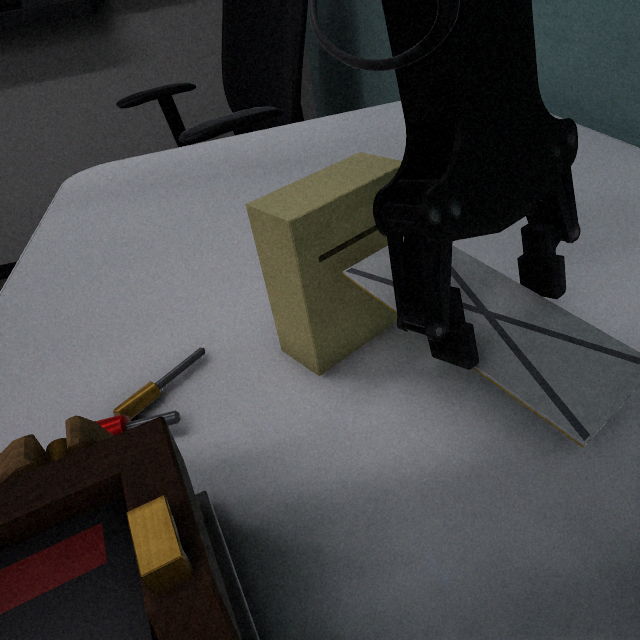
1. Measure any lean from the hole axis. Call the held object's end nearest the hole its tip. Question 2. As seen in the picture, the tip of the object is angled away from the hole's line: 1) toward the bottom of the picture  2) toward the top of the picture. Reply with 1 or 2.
2
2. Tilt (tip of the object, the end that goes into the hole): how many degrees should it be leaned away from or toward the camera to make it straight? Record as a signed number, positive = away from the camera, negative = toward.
6°
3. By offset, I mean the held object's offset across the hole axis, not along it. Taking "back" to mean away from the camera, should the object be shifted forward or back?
forward
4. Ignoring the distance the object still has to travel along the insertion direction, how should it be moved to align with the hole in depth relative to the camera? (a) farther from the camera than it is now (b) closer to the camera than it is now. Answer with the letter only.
b
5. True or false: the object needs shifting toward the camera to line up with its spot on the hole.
True
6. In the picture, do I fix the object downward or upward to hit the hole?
Fix it upward in the picture.
